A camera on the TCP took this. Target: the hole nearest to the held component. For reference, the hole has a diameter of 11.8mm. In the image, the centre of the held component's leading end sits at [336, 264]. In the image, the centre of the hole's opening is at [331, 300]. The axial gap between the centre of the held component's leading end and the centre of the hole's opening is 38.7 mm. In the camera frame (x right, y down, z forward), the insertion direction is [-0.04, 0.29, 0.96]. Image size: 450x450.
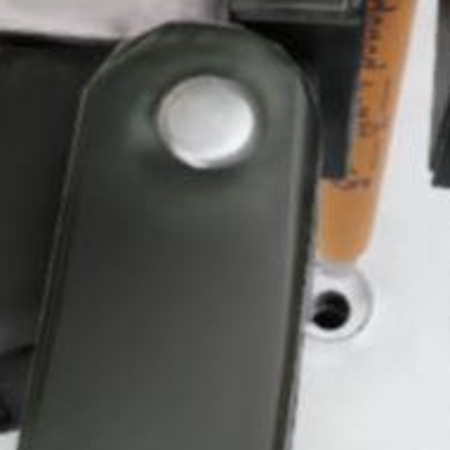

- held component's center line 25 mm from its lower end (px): [346, 190]
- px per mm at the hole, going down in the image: 6.3
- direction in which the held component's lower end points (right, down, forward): [-0.06, 0.38, 0.92]
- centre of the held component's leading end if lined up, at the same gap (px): [338, 230]
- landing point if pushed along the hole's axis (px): [329, 329]
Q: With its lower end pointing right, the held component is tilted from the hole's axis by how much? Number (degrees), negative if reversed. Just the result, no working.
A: -1
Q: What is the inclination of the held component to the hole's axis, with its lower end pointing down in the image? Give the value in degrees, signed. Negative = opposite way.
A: 5
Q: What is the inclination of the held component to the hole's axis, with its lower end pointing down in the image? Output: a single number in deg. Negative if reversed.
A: 5
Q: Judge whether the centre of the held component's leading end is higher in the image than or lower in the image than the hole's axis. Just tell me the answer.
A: lower
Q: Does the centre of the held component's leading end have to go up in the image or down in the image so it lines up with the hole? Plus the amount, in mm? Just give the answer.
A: 5 mm up
